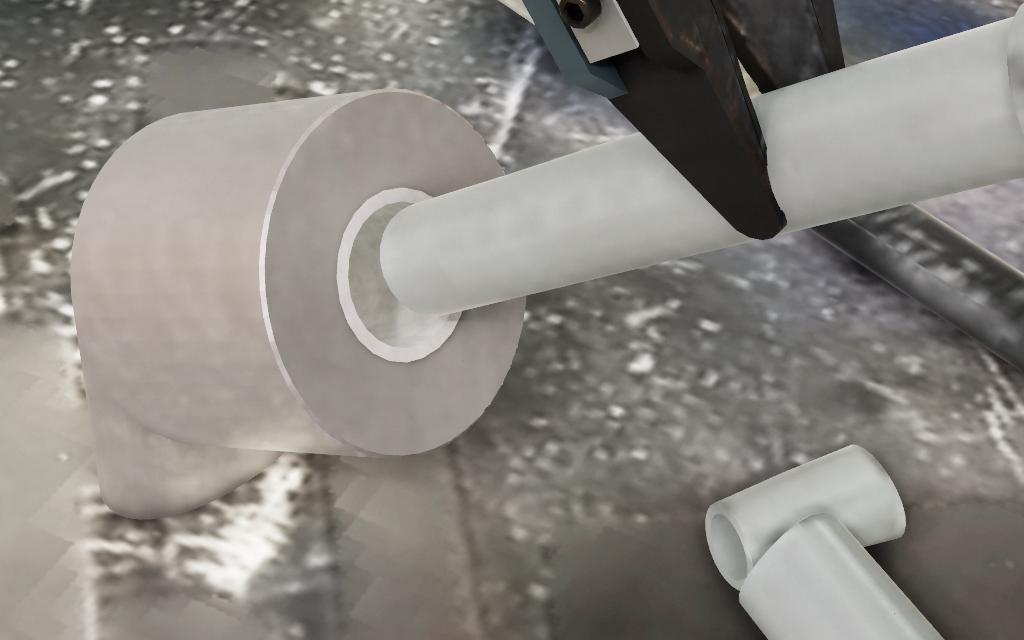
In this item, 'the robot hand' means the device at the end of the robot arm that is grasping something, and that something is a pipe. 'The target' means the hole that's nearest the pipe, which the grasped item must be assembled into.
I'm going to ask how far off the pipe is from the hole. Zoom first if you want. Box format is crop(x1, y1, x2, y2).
crop(220, 0, 830, 610)
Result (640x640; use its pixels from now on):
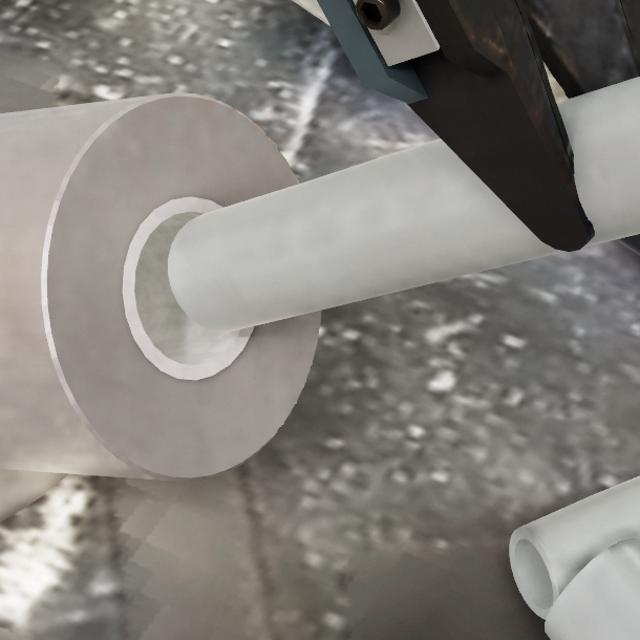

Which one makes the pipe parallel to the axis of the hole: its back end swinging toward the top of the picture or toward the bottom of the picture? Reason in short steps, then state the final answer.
Leading end at [217, 272]
50 mm back along its center line: [426, 214]
If it were straight, that would be at [450, 264]
The difference has a component of 50.8 px toward the top of the picture
At about 6.64 px/mm, that's 50.8 / 6.64 = 7.7 mm
Its back end leans asin(7.7 / 50) = 9° that way, so its leading end points toward the bottom of the picture
=> Down

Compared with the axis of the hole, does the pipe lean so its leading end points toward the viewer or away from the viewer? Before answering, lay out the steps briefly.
If it were straight, the pipe would be seen about 45° from end-on
It's seen about 41° from end-on
Its back end leans 45 - 41 = 4° toward the viewer, so its leading end points away from the viewer
=> Away

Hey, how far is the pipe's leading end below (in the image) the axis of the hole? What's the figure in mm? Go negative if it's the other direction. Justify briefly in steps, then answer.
Leading end at [217, 272], hole at [194, 287]
Gap along the axis ≈ 3.9 mm
Pushed straight in, it lands at [201, 272]
Its miss has a component of 14.2 px toward the top of the picture
Scale that way ≈ 5.91 px/mm
Offset = 14.2 / 5.91 = 2.4 mm
=> -2.4

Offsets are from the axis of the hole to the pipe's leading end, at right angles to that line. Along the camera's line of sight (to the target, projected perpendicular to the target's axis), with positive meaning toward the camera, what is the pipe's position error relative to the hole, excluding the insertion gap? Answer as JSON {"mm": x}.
{"mm": -1.9}

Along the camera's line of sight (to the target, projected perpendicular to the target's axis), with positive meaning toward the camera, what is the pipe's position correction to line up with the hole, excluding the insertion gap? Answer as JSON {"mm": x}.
{"mm": 1.9}
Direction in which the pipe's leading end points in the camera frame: [-0.66, 0.15, 0.74]
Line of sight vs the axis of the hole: 44 degrees
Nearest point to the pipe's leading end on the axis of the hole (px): [210, 286]
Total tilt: 10 degrees
